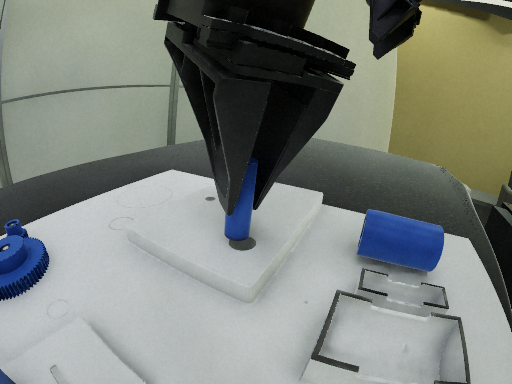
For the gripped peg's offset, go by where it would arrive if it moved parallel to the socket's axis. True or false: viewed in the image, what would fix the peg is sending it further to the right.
True
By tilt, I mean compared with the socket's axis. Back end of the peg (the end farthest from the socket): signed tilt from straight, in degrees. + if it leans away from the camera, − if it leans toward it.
-4°
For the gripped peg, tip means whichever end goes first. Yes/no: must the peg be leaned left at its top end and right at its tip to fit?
yes
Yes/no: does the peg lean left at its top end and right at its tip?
no
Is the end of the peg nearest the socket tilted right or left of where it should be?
left
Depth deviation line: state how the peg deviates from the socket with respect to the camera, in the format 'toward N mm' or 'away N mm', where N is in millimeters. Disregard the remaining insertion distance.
away 7 mm
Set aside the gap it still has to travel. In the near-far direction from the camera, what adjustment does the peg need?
Move it nearer the camera.
